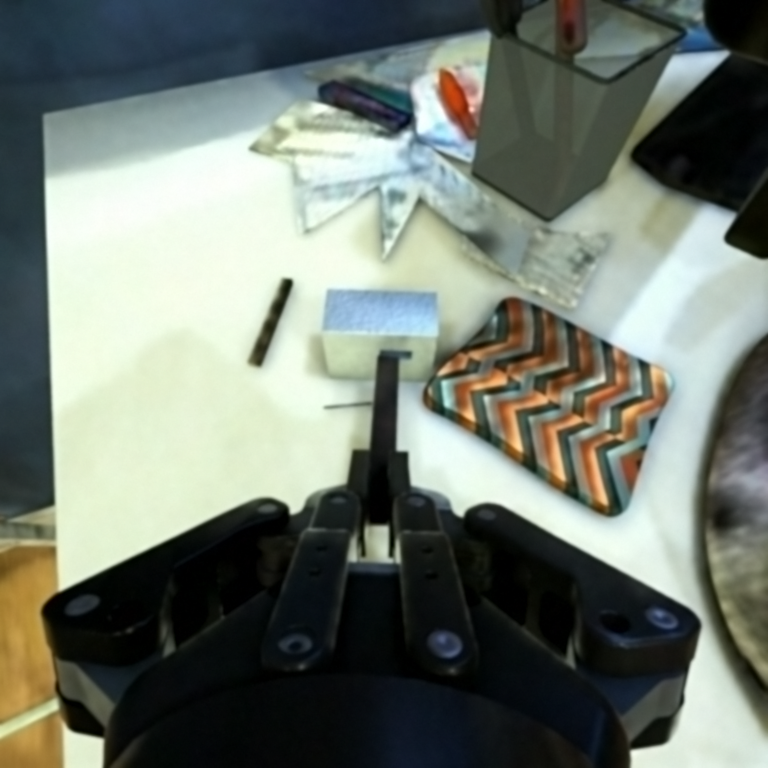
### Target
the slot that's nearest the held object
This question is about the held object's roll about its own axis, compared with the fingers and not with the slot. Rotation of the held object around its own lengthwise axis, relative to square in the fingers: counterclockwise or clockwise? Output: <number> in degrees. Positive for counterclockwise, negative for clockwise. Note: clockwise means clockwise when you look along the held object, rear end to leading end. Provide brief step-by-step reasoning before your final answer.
Across its leading end, its midline runs from x=377, y=355 to x=398, y=359
Square in the fingers, that would run from x=377, y=357 to x=399, y=357
So it's rolled about 11° clockwise
=> -11
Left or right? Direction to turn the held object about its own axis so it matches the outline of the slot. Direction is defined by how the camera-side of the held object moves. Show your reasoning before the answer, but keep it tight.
Across its leading end, its midline runs from x=377, y=355 to x=398, y=359
Matched to the slot, that would run from x=377, y=356 to x=399, y=357
So it's rolled about 11° right
=> Left
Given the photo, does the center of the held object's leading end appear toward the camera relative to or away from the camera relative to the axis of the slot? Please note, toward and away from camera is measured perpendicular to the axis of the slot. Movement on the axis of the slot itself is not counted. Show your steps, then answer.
Leading end at x=388, y=357, slot at x=395, y=354
Gap along the axis ≈ 4.9 mm
Pushed straight in, it lands at x=388, y=348
Its miss has a component of 5.9 px toward the camera
Scale that way ≈ 1.17 px/mm
Offset = 5.9 / 1.17 = 5.0 mm
=> Toward
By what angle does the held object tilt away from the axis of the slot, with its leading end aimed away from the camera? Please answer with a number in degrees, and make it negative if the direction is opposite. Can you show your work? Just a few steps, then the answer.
If it were straight, the held object would be seen about 56° from end-on
It's seen about 46° from end-on
Its rear end leans 56 - 46 = 10° toward the camera, so its leading end points away from the camera
=> 10
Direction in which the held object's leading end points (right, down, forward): [0.04, -0.75, 0.66]
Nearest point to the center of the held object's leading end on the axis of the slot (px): x=395, y=363
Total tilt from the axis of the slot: 11°
